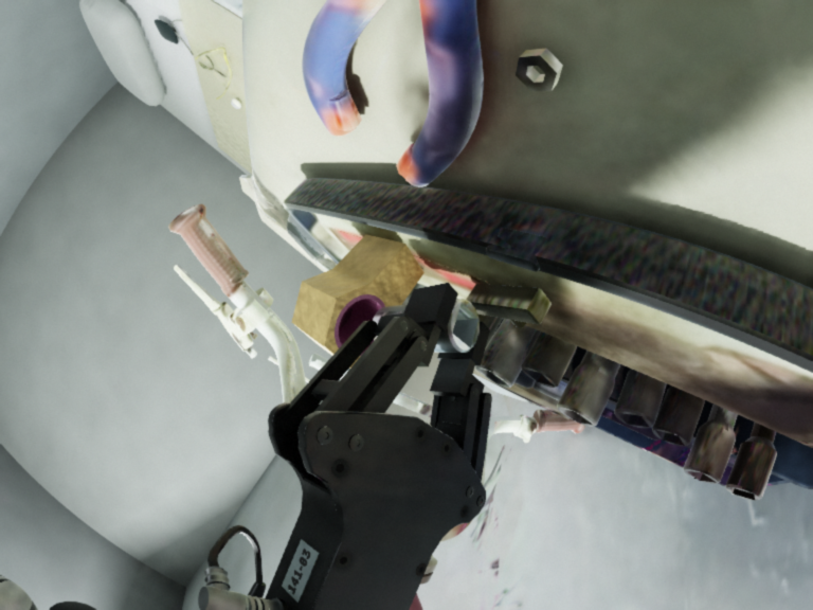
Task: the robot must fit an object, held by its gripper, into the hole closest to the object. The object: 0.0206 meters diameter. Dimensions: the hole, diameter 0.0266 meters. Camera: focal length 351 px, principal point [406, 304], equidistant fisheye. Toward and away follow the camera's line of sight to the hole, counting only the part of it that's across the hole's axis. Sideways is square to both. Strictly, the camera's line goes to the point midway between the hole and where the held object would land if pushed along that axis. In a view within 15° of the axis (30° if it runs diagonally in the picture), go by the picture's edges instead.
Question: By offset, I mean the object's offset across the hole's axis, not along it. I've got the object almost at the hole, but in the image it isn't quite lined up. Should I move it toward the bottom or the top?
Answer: bottom
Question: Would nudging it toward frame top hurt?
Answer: Yes
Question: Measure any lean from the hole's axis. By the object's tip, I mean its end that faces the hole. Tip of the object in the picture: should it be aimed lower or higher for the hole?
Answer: higher
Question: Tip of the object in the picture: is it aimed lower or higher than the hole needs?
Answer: lower
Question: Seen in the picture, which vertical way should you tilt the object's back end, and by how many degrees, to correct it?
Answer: Down, 19°
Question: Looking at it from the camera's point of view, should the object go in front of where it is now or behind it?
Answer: front
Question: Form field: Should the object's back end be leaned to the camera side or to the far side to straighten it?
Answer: The back end should be leaned 9° to the far side.
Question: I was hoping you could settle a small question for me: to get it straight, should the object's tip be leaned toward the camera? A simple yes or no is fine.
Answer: Yes
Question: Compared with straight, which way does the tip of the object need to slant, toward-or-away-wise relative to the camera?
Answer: Toward the camera
